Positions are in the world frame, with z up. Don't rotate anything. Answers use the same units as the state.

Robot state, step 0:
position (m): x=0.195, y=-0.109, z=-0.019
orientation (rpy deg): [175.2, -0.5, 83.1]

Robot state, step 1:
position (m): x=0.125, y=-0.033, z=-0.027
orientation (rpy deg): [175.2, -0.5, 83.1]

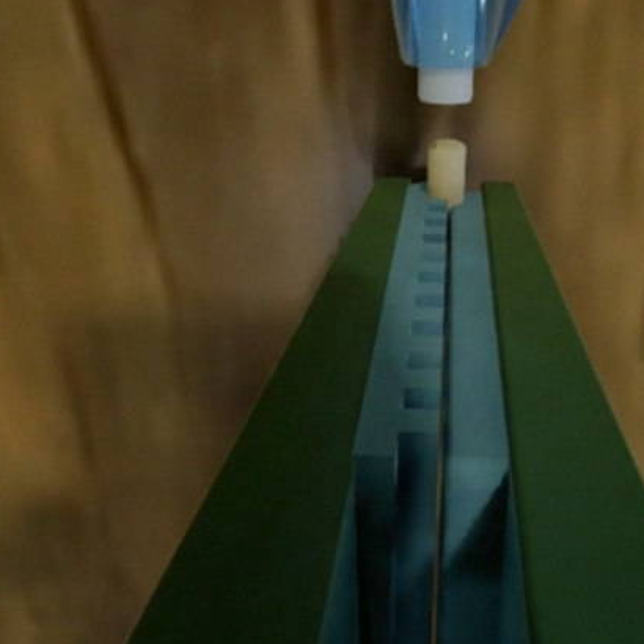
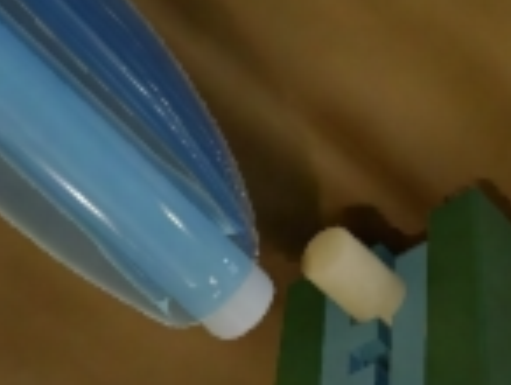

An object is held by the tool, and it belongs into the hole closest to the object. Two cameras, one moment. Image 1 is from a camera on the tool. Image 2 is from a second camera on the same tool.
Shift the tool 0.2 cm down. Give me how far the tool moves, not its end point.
x=0.000, y=0.000, z=-0.002

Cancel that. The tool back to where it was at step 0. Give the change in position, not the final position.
x=0.070, y=-0.076, z=0.008

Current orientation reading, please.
[175.2, -0.5, 83.1]
